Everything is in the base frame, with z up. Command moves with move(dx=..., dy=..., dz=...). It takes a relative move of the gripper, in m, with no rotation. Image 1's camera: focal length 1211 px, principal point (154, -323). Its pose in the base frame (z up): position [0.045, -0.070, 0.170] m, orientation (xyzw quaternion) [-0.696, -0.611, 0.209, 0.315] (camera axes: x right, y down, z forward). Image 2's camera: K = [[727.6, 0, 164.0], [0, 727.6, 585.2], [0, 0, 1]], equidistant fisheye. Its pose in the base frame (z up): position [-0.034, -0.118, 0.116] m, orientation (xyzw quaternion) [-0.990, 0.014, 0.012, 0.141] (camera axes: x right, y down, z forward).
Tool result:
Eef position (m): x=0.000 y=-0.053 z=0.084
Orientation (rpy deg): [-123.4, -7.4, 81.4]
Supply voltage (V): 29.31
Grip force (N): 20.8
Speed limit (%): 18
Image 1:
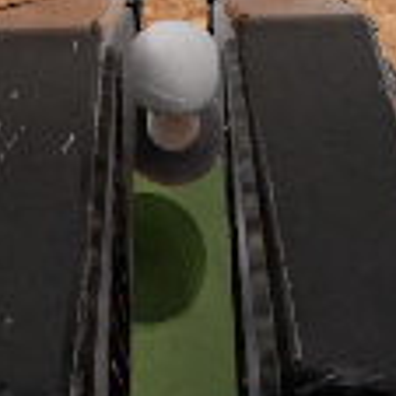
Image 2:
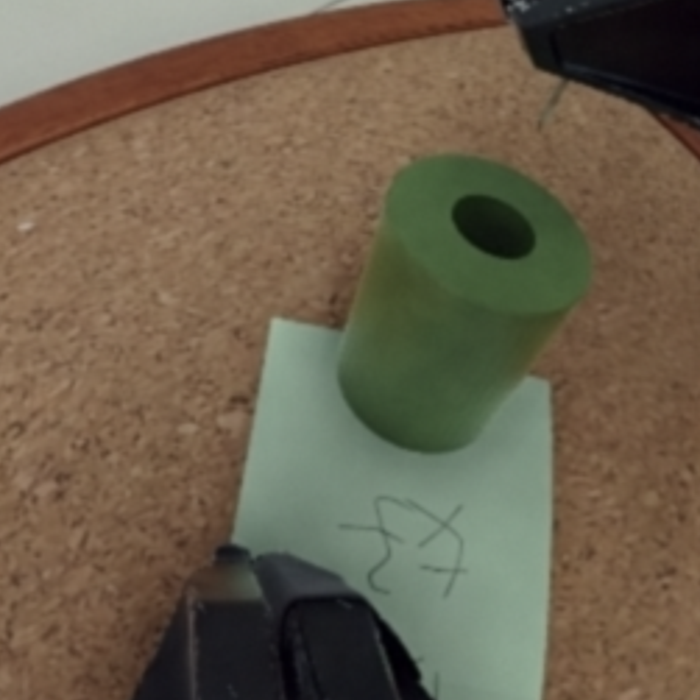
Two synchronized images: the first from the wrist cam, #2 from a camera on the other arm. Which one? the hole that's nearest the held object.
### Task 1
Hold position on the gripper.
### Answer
move(dx=0.000, dy=0.000, dz=0.000)
